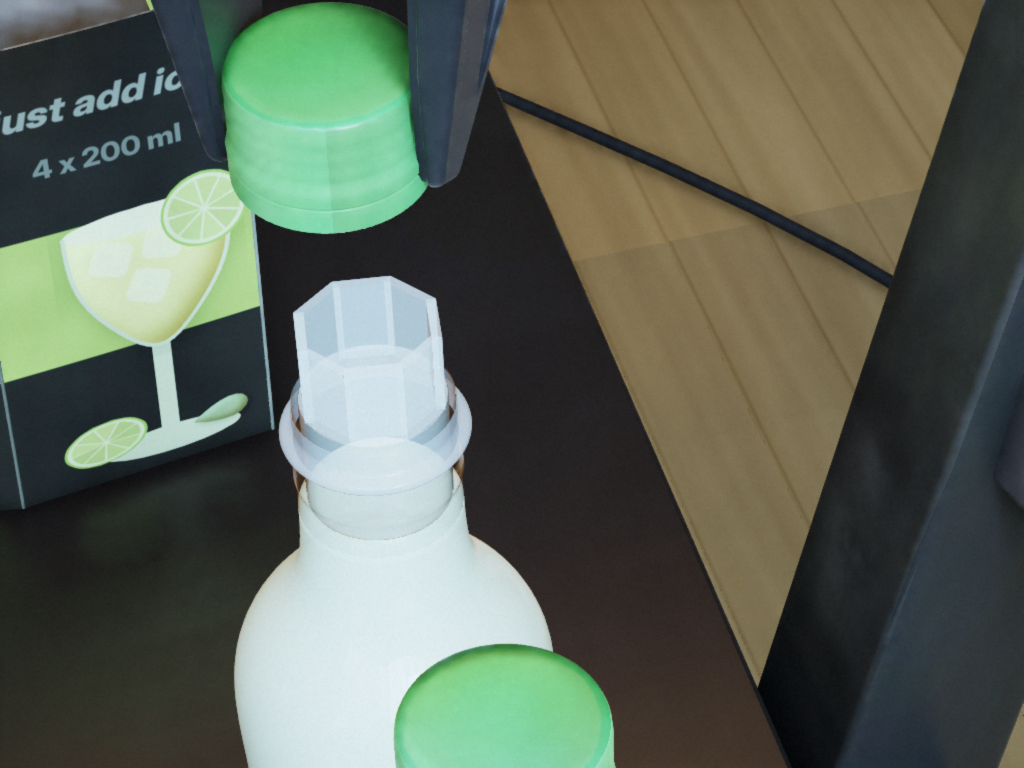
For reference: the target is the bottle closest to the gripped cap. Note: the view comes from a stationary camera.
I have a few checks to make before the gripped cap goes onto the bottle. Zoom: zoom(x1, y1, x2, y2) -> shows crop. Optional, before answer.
zoom(30, 0, 650, 620)
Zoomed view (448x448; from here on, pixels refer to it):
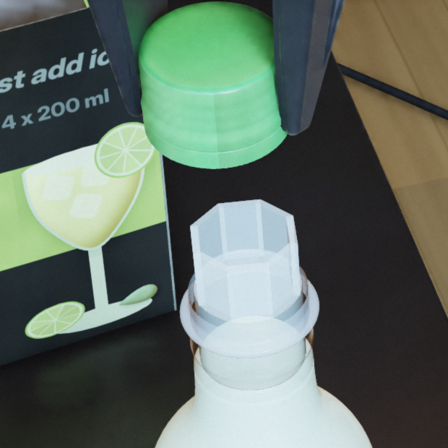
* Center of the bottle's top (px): (243, 234)
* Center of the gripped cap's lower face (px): (218, 119)
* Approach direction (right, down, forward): [0.03, 0.74, 0.68]
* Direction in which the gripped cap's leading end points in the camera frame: [0.02, 0.70, 0.71]
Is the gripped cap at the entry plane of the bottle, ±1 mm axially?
No
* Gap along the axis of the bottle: 29.3 mm
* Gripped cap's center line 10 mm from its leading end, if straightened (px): (214, 73)
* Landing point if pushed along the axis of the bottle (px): (229, 246)
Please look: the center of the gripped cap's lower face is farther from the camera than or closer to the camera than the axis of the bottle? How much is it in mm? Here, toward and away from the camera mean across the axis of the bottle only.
2.9 mm closer
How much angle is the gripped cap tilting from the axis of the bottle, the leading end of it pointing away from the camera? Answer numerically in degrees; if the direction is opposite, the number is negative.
+3
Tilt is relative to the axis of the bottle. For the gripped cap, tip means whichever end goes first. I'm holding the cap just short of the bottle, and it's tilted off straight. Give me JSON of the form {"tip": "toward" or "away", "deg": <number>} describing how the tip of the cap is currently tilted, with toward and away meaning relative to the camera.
{"tip": "away", "deg": 3}
